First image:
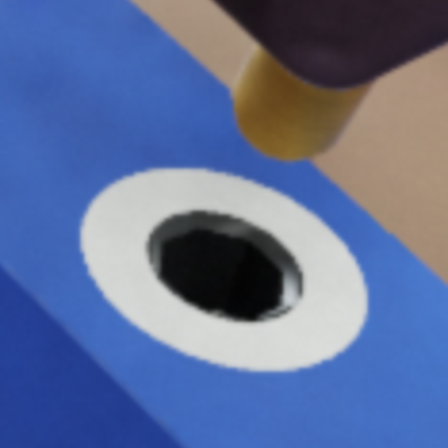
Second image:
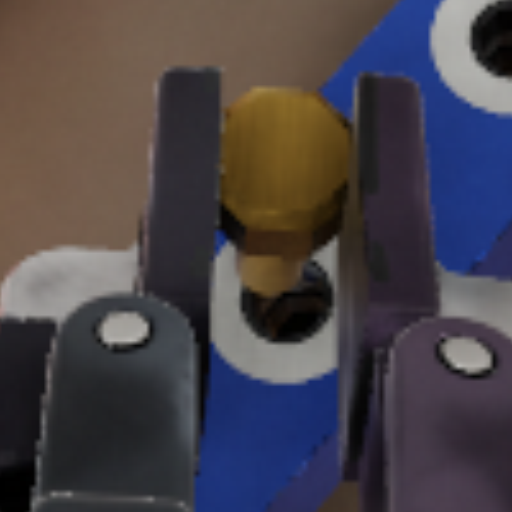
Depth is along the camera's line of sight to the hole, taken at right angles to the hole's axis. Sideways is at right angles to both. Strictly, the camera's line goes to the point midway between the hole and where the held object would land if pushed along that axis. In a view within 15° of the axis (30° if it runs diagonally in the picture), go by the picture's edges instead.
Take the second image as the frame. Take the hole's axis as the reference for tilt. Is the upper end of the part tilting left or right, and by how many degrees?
Right, 13 degrees
